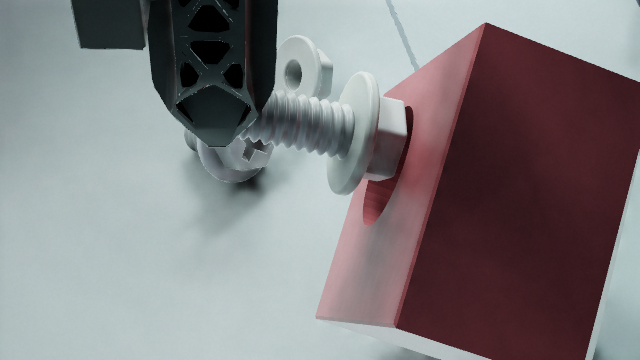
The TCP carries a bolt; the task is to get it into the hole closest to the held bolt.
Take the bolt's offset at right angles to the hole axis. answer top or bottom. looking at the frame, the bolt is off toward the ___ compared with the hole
top
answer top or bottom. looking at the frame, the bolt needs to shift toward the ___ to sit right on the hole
bottom
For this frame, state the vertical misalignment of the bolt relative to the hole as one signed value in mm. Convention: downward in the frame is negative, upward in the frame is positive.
+7 mm
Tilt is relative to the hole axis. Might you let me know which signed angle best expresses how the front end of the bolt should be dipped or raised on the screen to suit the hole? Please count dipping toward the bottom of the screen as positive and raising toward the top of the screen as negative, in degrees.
+8°
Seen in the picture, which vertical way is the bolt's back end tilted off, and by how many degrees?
Down, 8°
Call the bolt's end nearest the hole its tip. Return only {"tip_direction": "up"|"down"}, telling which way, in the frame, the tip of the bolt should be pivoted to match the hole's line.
{"tip_direction": "down"}
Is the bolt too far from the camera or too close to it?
Too close to the camera, by 6 mm.
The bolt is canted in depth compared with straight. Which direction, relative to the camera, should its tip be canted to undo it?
Toward the camera
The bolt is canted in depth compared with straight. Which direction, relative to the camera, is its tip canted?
Away from the camera
